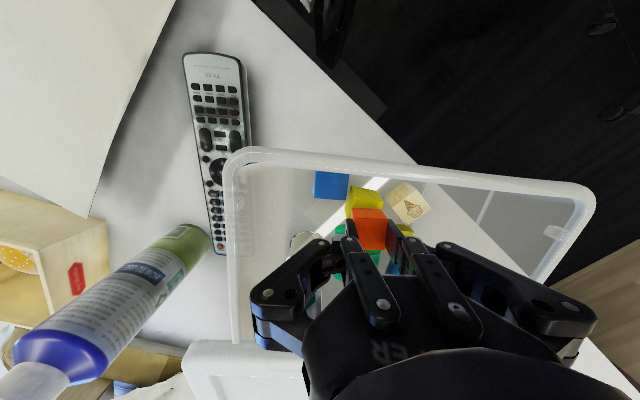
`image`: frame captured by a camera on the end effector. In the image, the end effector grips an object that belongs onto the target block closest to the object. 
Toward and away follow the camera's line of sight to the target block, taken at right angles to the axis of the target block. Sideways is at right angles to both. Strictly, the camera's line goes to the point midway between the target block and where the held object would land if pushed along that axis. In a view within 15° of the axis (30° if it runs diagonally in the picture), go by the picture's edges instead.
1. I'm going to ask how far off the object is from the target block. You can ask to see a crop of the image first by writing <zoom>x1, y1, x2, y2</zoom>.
<zoom>300, 160, 400, 260</zoom>
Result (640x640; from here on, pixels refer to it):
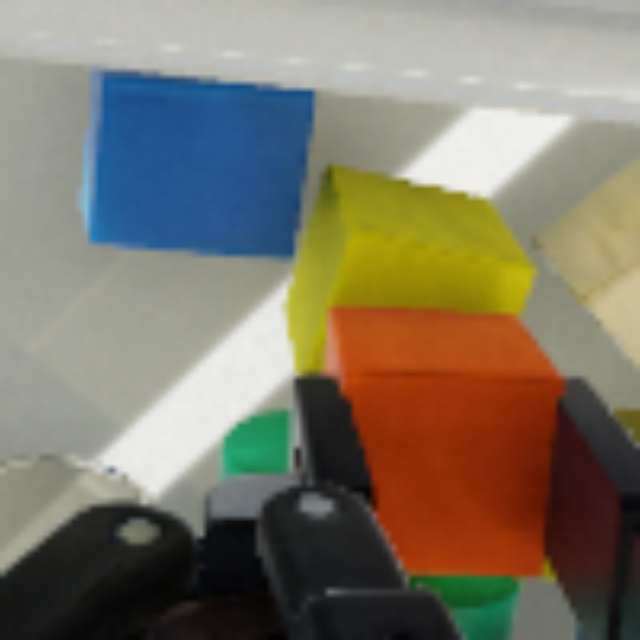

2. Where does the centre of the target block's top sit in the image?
(418, 333)

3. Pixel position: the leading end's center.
(414, 398)

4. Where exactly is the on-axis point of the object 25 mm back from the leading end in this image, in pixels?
(447, 468)

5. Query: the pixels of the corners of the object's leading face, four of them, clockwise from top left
(327, 302), (518, 309), (497, 490), (315, 483)

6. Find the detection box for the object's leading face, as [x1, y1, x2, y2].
[315, 302, 518, 490]

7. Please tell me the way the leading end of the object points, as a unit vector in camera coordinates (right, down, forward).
[0.05, -0.27, 0.96]

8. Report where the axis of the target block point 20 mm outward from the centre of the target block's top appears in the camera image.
(449, 395)

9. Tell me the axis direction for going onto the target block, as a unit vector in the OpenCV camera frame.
[0.00, -0.38, 0.93]

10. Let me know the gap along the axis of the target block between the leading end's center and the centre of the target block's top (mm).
8 mm

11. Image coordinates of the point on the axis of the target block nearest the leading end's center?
(429, 355)

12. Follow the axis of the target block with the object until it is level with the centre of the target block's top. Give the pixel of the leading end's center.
(403, 375)

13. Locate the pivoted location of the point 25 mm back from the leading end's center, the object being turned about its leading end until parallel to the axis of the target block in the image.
(454, 488)

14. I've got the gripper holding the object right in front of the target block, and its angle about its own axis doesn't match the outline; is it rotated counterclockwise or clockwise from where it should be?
It's rotated 12° counterclockwise from where it should be.

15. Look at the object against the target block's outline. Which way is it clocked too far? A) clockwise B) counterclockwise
B

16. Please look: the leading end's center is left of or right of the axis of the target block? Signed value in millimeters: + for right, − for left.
-5

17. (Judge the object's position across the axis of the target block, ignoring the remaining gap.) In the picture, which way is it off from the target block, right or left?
left

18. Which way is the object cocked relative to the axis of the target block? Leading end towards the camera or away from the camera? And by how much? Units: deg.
Away, 7°

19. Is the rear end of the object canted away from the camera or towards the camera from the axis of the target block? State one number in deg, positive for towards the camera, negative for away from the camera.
+7

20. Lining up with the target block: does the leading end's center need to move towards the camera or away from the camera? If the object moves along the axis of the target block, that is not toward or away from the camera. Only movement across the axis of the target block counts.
Towards

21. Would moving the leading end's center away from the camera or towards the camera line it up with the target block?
Towards
